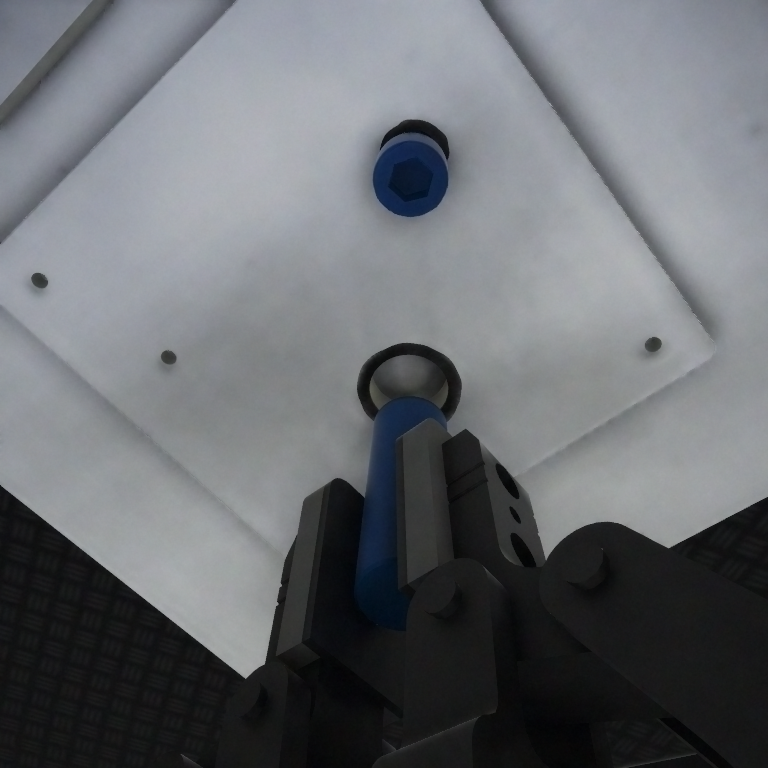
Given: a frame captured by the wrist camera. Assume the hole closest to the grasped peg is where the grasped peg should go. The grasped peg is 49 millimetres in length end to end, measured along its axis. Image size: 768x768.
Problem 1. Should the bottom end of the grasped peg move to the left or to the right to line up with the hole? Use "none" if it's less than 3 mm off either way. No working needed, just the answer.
none
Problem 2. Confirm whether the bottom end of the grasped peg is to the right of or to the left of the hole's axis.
right
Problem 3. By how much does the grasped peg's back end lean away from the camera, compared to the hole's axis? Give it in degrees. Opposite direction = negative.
0
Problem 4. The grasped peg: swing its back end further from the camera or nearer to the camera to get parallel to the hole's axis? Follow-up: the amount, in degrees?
0°
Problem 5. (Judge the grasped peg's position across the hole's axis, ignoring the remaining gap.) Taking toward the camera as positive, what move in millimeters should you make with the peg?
4.9 mm
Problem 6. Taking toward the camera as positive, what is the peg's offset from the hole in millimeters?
-4.9 mm
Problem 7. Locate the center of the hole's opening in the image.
(408,390)
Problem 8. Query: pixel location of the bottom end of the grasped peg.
(410,426)
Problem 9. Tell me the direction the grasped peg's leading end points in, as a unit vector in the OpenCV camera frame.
[0.05, -0.48, 0.87]
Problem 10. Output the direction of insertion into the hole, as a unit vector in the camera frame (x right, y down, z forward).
[0.05, -0.48, 0.88]
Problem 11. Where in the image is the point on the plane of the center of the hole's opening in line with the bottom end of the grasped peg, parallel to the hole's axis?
(410,409)
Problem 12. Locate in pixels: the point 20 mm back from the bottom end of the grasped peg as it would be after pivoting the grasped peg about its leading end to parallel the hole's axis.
(408,483)
